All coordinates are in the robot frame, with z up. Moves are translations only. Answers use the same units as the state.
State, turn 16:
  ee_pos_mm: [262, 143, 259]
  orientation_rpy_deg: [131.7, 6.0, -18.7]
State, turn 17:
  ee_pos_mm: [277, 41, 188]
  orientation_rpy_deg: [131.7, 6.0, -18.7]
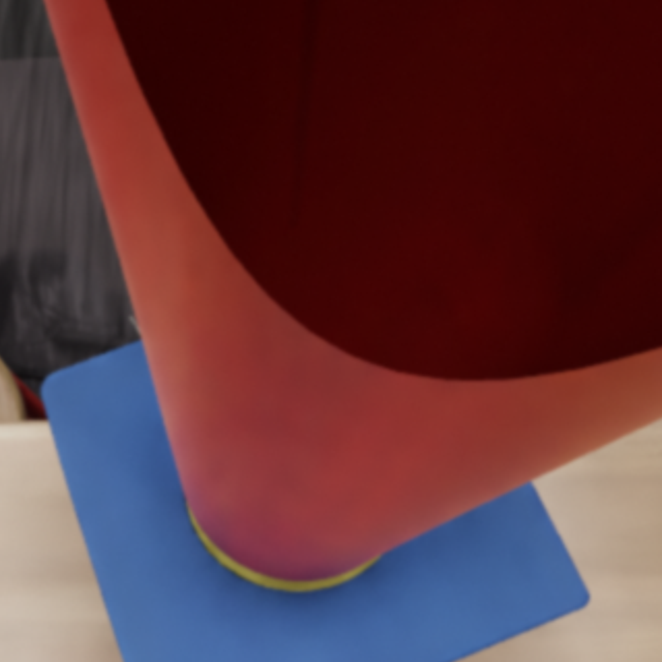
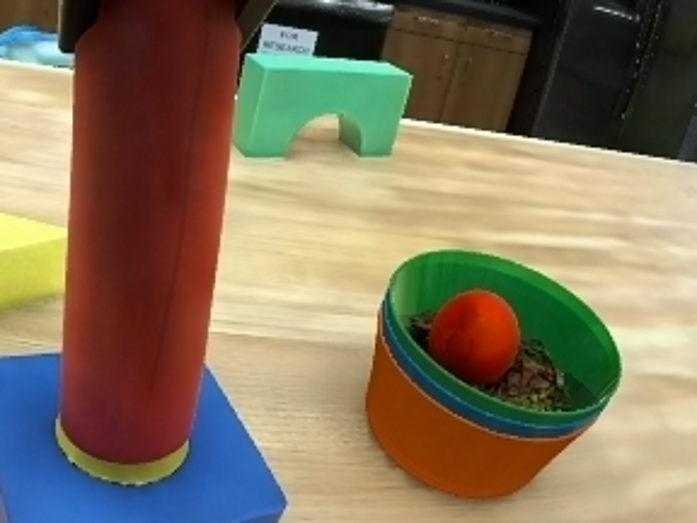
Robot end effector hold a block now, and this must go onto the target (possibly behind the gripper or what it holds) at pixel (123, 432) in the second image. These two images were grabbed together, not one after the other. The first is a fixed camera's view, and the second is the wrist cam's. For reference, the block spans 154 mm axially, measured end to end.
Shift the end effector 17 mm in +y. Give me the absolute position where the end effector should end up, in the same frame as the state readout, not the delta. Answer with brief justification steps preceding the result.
Now at [277, 41, 188]
Move by [0, 17, 0]
x: 277 + 0 = 277
y: 41 + 17 = 58
z: 188 + 0 = 188
=> [277, 58, 188]
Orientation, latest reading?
[131.7, 6.0, -18.7]
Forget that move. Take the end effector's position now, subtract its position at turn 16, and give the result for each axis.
[15, -102, -71]
